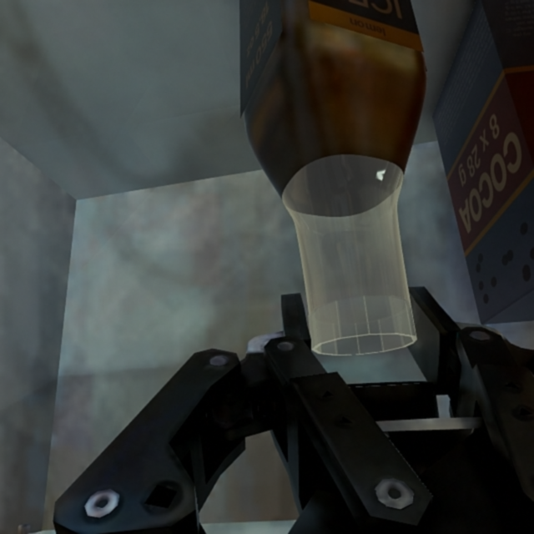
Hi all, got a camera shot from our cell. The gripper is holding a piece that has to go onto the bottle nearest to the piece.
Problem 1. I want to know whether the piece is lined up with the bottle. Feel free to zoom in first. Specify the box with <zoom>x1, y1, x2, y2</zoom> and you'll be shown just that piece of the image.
<zoom>210, 240, 450, 480</zoom>
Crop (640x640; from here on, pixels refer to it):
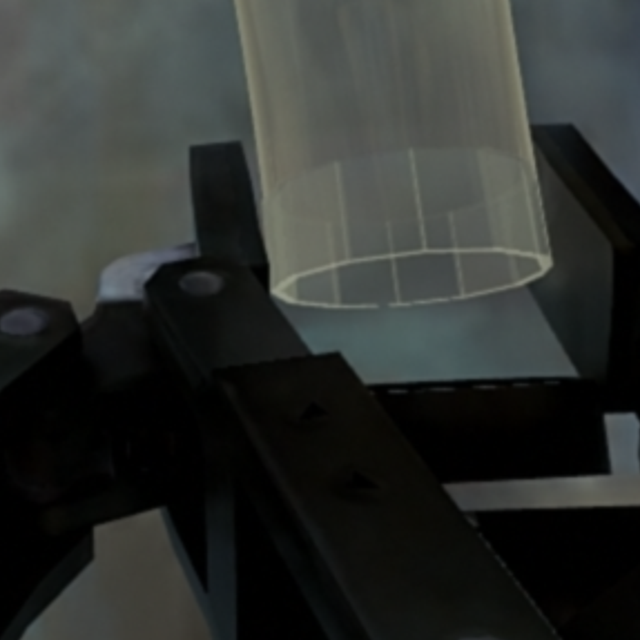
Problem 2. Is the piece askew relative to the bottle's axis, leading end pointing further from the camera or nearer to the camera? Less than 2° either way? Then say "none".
nearer
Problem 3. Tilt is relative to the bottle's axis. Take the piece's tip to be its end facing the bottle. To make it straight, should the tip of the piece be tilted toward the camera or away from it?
The tip should be tilted 8° away from the camera.
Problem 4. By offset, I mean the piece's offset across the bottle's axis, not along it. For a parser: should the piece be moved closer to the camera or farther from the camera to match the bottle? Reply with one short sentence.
It should be moved farther from the camera.
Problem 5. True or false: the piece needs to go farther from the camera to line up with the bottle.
True
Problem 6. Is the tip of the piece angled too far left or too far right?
Too far right
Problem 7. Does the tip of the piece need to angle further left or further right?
Further left
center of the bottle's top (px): (410, 281)
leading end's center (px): (420, 384)
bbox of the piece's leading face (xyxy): [253, 375, 597, 394]
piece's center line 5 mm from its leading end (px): (424, 427)
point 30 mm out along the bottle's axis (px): (444, 535)
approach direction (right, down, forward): [-0.06, -0.93, 0.36]
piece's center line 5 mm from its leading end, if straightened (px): (426, 427)
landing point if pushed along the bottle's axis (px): (406, 278)
